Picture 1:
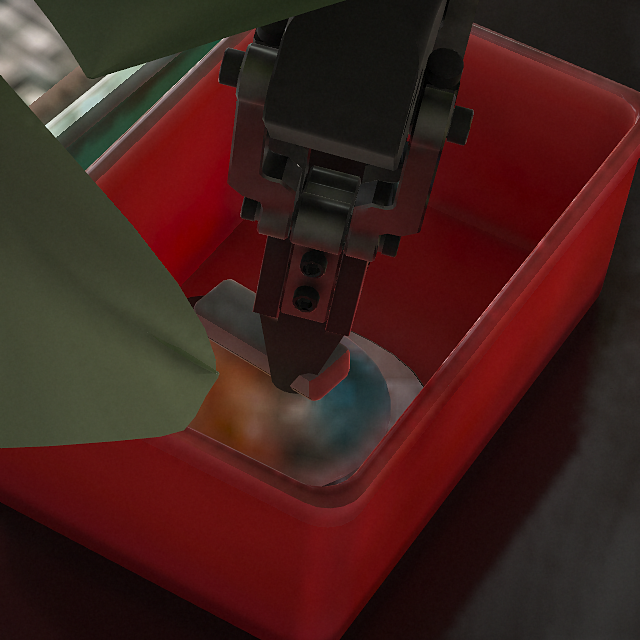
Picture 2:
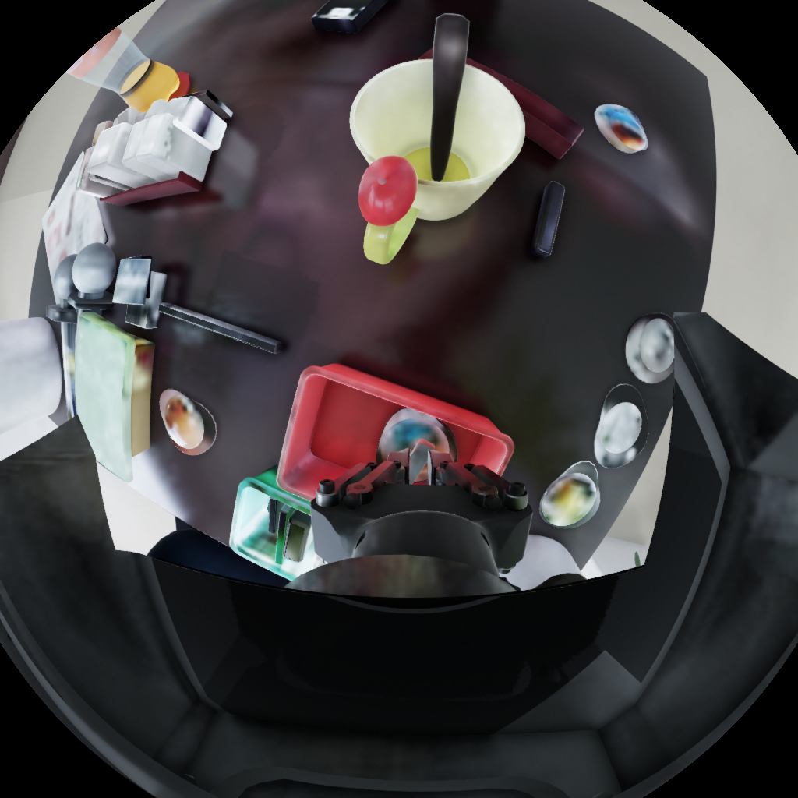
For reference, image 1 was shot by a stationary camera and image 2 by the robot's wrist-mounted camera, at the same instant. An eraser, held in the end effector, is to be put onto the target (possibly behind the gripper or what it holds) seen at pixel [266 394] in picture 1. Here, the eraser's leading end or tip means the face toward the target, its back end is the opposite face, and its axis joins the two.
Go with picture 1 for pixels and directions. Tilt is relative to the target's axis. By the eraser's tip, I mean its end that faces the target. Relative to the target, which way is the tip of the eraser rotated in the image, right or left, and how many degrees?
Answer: Right, 3.1 degrees
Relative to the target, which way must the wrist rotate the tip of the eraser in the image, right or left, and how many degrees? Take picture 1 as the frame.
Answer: Left, 3.1 degrees
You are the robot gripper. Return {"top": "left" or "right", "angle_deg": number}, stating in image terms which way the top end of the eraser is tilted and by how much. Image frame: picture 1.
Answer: {"top": "left", "angle_deg": 3.1}
